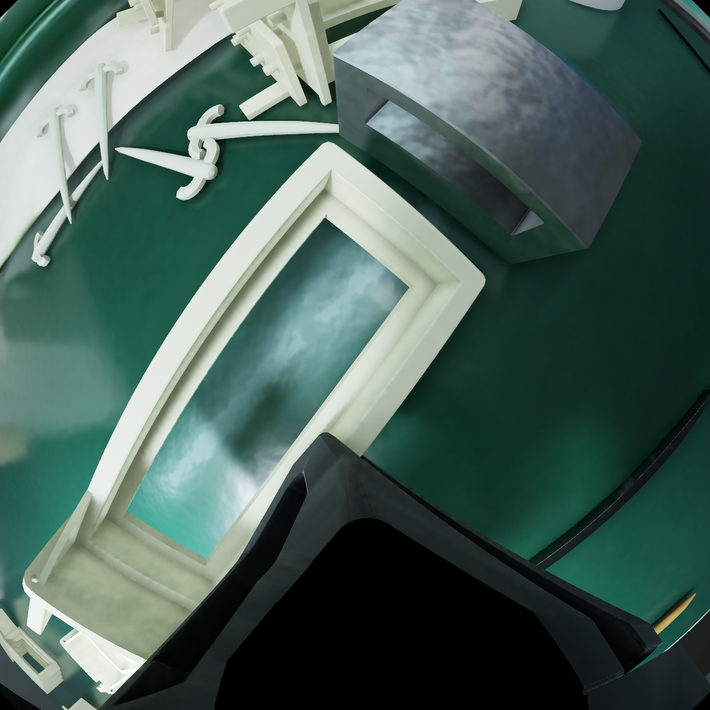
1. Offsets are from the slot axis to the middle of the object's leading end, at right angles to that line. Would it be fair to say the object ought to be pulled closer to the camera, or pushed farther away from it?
pulled
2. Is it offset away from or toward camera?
Away
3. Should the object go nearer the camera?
Yes
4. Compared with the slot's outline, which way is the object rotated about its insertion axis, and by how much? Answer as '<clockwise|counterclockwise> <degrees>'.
clockwise 9
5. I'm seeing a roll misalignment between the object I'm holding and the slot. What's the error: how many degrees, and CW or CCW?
9° CW
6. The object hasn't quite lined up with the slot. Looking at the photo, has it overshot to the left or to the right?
It has overshot to the left.
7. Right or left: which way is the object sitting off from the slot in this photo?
left
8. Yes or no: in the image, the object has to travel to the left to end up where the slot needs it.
No
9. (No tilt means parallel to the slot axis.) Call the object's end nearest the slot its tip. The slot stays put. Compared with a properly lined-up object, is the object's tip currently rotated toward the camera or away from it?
The tip is rotated 8° away from the camera.
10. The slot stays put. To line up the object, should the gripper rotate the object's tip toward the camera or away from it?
Rotate the tip 8° toward the camera.
